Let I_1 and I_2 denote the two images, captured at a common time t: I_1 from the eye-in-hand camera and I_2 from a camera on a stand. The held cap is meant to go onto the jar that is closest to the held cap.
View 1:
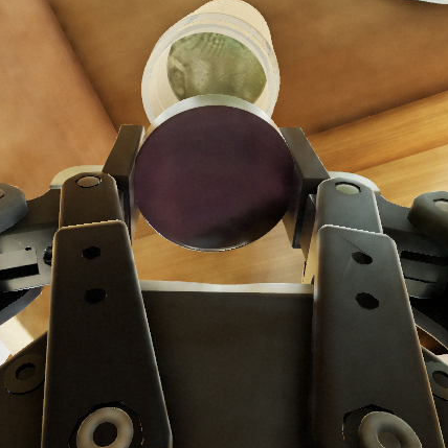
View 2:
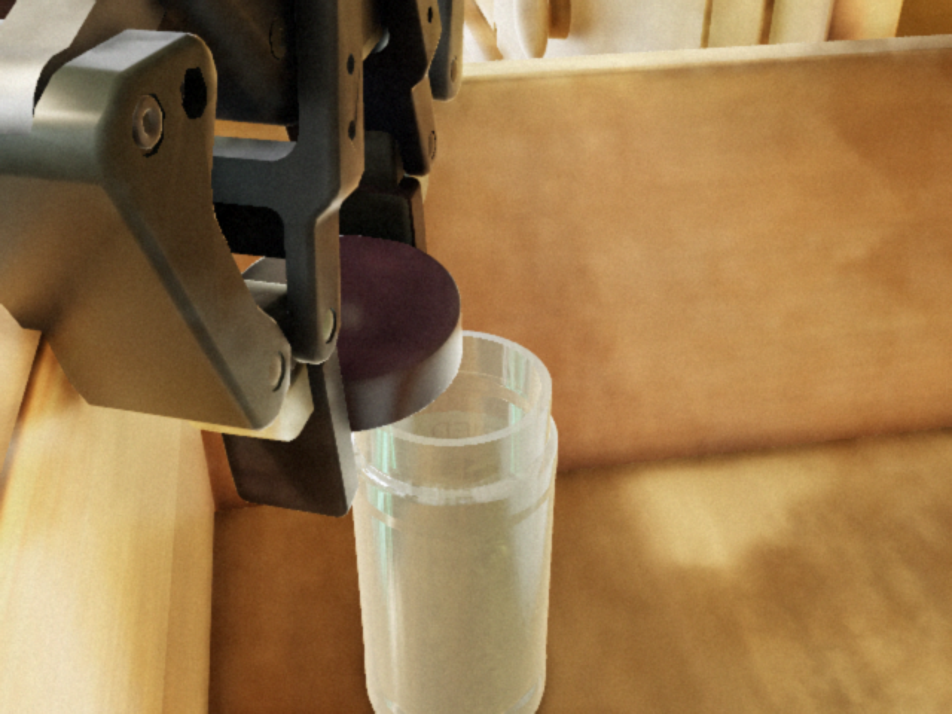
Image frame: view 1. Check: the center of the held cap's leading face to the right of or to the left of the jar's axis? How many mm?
right, 6.3 mm
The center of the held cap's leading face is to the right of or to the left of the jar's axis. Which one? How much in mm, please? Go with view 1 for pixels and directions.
right, 6.3 mm
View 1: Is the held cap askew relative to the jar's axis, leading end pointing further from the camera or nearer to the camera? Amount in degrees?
further, 3°
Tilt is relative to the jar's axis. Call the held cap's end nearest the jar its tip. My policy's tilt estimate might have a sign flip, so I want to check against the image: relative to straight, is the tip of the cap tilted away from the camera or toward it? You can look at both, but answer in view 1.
The tip is tilted away from the camera.
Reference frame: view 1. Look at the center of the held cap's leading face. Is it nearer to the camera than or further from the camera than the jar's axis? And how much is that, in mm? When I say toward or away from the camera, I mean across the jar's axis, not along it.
further, 19.1 mm
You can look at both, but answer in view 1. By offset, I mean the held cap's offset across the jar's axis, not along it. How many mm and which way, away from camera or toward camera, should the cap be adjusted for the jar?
19.1 mm toward the camera.
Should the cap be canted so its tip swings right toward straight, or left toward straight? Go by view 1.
Right
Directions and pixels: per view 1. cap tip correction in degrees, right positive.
6
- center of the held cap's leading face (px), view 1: (212, 168)
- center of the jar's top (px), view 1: (207, 95)
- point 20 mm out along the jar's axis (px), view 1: (199, 119)
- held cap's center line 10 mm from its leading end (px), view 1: (213, 183)
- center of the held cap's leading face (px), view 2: (346, 351)
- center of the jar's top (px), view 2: (451, 382)
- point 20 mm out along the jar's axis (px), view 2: (449, 293)
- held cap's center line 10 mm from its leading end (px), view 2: (342, 310)
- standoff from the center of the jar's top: 5.8 mm
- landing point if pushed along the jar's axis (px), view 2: (348, 376)
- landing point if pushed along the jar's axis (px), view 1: (213, 159)
